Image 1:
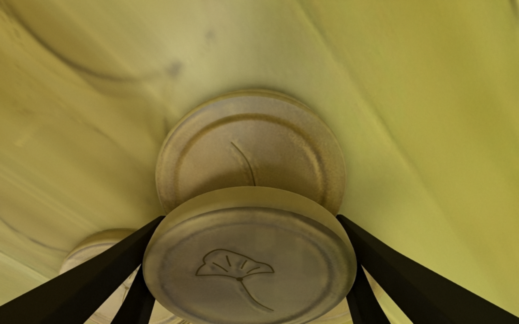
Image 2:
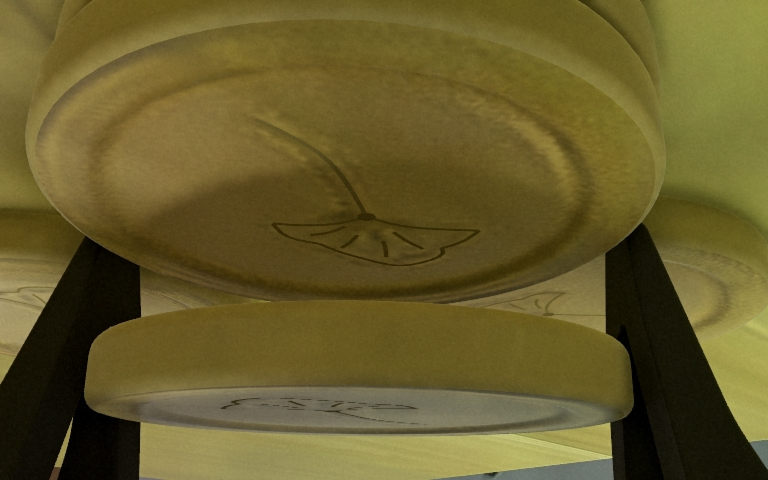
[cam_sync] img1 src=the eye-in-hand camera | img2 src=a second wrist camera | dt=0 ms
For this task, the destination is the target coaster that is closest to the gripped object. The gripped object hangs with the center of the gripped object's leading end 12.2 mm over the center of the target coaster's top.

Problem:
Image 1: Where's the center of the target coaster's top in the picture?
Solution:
x=252, y=191
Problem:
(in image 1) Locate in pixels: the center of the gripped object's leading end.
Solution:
x=251, y=262
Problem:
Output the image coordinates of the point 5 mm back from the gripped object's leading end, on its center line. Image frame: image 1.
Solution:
x=250, y=274
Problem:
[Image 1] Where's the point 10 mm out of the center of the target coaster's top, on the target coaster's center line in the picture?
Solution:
x=252, y=206
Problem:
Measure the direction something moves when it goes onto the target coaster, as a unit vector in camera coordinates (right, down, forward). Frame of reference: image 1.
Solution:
[-0.02, -0.40, 0.91]
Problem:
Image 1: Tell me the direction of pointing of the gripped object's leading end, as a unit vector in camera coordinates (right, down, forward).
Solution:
[-0.01, -0.50, 0.86]
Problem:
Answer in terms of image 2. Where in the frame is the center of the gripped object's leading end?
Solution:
x=362, y=357
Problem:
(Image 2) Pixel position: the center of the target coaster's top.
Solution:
x=349, y=212
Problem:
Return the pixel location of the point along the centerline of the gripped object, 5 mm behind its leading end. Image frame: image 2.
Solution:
x=361, y=390
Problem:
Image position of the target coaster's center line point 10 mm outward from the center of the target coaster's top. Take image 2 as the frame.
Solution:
x=346, y=283
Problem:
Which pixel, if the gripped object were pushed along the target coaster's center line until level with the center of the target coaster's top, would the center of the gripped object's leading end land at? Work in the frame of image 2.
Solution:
x=364, y=283
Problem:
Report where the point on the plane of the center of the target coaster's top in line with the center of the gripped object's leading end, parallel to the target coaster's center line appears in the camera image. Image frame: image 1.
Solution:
x=251, y=240
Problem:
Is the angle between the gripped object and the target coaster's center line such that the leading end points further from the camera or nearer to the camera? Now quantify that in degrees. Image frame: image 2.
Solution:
6 degrees nearer
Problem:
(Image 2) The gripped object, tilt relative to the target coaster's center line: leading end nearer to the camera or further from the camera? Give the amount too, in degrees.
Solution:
6 degrees nearer
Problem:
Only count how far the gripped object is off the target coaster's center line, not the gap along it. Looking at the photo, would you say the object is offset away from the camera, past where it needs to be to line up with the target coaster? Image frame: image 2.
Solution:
Yes
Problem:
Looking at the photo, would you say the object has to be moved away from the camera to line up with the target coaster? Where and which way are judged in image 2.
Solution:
No
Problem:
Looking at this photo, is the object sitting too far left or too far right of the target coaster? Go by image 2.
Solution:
It's sitting too far right.
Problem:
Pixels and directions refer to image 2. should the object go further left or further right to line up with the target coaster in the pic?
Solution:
further left
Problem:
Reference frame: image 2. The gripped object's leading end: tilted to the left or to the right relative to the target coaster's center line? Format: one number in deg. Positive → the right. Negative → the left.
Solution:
-1
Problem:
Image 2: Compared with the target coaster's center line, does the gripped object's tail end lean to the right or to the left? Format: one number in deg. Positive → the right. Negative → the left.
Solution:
1
